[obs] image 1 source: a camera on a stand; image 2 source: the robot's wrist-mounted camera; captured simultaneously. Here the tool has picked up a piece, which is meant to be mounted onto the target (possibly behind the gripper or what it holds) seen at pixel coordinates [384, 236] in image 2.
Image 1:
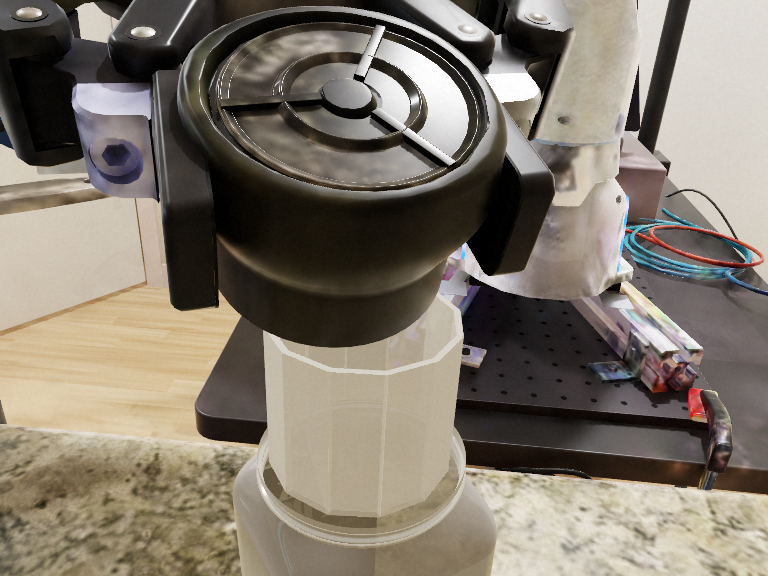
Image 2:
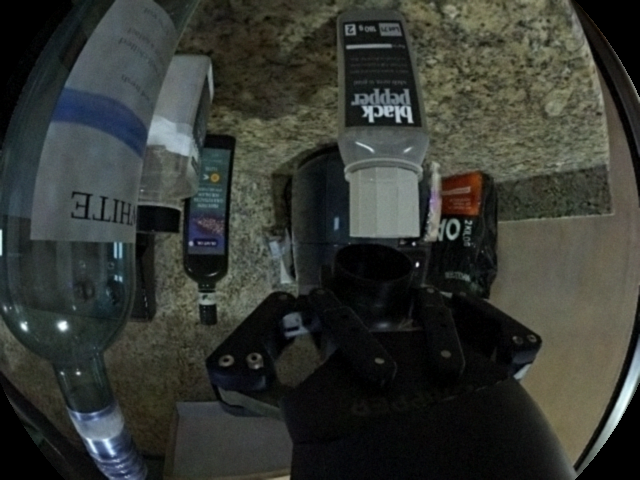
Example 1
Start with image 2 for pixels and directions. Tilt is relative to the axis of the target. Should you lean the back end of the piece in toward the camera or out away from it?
toward
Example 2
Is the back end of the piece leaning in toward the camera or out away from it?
away
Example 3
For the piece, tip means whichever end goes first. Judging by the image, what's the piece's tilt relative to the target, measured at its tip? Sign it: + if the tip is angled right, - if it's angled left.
7.2°
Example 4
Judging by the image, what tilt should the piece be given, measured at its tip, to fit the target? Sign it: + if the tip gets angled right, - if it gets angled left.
-7.2°
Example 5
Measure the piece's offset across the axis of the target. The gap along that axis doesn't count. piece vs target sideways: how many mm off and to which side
5.2 mm, left
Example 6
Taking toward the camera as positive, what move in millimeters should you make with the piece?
-6.4 mm
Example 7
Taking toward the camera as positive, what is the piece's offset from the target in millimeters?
6.4 mm
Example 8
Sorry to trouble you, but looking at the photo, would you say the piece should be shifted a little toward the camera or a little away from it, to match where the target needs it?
away
